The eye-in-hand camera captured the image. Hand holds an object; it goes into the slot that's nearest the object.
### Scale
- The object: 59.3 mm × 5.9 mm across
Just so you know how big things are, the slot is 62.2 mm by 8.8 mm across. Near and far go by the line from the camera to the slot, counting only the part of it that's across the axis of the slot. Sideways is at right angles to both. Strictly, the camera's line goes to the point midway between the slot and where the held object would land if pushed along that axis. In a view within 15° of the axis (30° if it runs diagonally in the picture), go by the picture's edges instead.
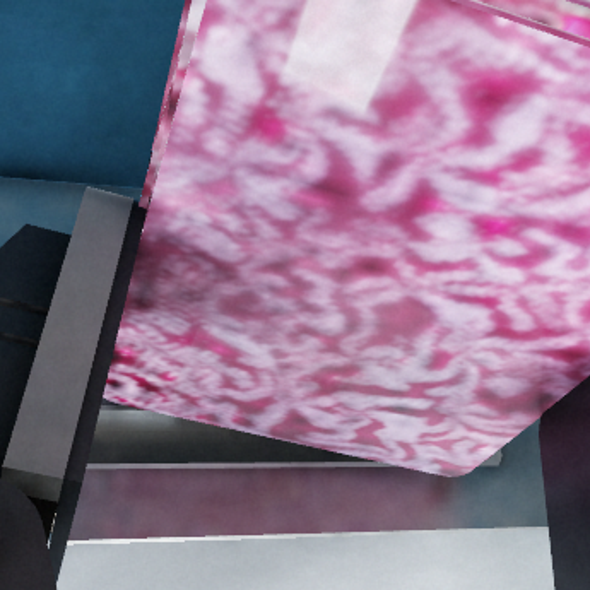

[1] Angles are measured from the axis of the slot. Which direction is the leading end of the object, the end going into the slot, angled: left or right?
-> left

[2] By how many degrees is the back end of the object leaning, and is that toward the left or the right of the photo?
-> 3.9°, toward the right.

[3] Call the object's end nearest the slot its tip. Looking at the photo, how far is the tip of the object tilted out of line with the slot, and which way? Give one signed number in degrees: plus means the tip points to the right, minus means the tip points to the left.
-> -3.9°

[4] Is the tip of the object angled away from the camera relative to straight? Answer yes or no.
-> yes

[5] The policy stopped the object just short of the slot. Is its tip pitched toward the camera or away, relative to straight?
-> Its tip is pitched away from the camera.

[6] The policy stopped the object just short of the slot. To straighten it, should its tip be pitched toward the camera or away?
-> Its tip should be pitched toward the camera.

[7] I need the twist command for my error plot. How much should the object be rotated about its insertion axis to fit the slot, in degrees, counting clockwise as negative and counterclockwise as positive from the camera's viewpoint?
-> 12.7°

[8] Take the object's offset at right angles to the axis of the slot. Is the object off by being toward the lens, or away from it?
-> Away from the lens, 1.7 mm.
